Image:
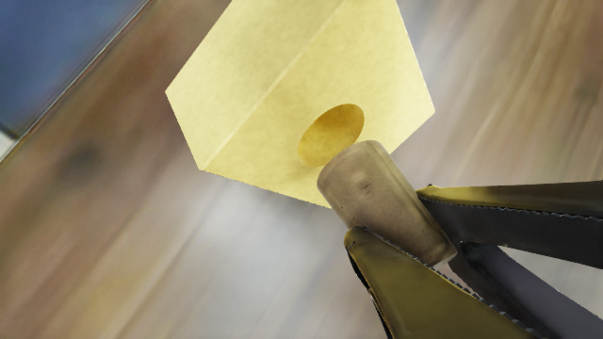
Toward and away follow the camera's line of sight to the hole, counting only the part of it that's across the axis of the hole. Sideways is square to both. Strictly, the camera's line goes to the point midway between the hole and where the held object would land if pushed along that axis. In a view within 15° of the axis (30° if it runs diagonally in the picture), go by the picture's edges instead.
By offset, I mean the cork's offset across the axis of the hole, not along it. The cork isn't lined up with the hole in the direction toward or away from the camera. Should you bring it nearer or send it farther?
Farther

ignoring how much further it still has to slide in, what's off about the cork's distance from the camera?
it's too close

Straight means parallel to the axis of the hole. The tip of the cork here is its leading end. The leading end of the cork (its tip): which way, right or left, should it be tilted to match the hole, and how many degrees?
Left, 4°

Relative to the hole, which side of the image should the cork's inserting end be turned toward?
Left

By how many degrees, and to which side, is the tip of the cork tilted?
4° to the right

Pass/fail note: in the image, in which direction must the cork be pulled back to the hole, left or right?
Right
